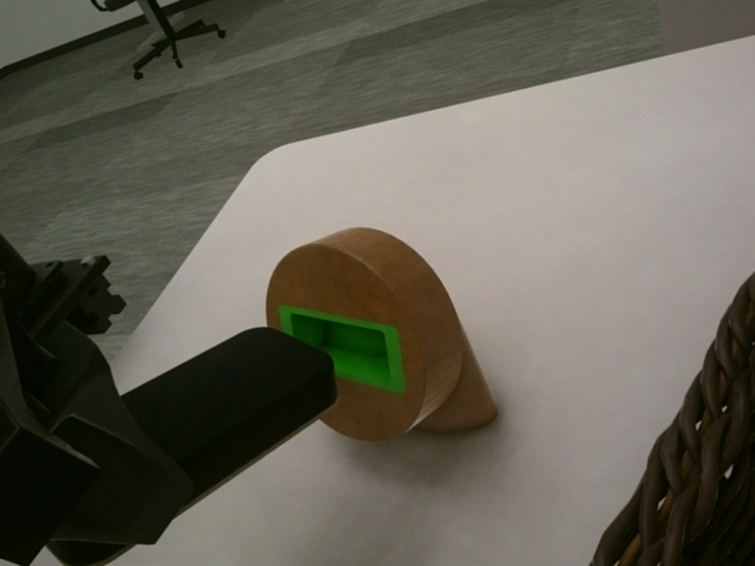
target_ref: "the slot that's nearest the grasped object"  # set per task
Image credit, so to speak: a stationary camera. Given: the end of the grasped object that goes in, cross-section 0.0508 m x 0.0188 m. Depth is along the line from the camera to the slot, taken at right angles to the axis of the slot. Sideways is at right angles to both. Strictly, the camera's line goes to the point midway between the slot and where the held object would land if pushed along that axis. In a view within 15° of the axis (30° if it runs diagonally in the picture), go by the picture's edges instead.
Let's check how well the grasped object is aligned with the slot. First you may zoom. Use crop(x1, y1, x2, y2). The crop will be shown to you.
crop(130, 170, 480, 520)
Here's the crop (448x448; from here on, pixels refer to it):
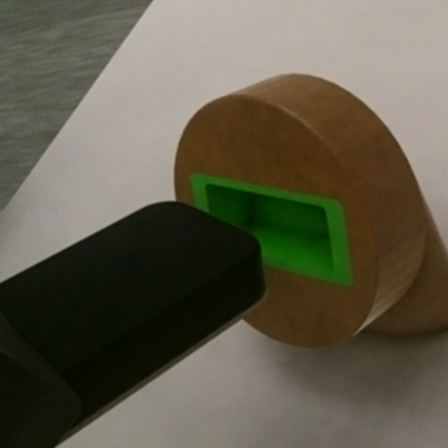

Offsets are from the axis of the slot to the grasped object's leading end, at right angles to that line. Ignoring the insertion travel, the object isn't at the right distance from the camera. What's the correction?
Move it farther from the camera.

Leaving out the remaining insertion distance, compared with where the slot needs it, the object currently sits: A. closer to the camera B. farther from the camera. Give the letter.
A

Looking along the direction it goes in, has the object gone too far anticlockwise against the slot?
No

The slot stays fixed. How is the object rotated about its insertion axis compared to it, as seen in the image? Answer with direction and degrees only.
clockwise 8 degrees

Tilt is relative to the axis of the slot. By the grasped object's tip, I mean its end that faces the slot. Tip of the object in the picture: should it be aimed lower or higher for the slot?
lower

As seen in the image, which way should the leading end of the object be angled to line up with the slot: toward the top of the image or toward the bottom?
bottom

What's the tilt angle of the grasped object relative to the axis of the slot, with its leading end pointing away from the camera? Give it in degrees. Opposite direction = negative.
-6

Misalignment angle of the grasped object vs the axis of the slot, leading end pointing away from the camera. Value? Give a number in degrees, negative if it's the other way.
-6
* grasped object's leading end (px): [223, 240]
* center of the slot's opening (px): [266, 226]
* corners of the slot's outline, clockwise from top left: [203, 182], [326, 207], [334, 275], [214, 243]
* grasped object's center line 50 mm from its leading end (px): [90, 319]
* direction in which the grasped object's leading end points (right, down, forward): [0.68, -0.38, 0.63]
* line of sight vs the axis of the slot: 50°
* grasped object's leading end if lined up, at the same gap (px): [220, 252]
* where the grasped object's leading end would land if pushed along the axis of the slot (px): [269, 214]
